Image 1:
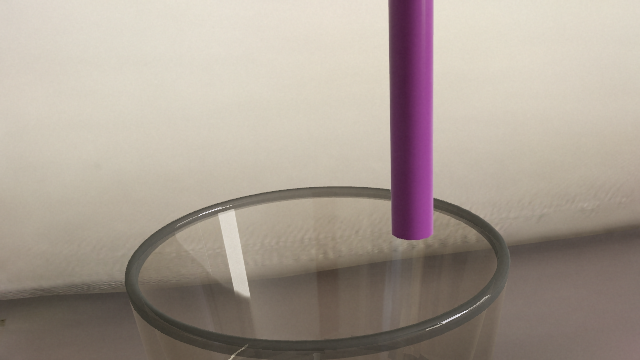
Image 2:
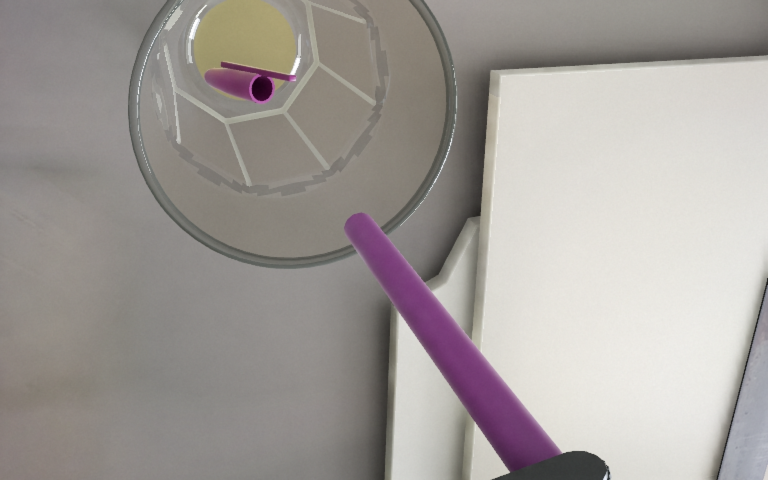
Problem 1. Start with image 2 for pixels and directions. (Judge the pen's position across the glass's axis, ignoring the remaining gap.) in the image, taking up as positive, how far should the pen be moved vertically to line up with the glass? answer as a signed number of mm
+28 mm
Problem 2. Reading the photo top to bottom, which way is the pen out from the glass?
Toward the bottom
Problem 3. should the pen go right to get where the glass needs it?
no
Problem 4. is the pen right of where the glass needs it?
yes
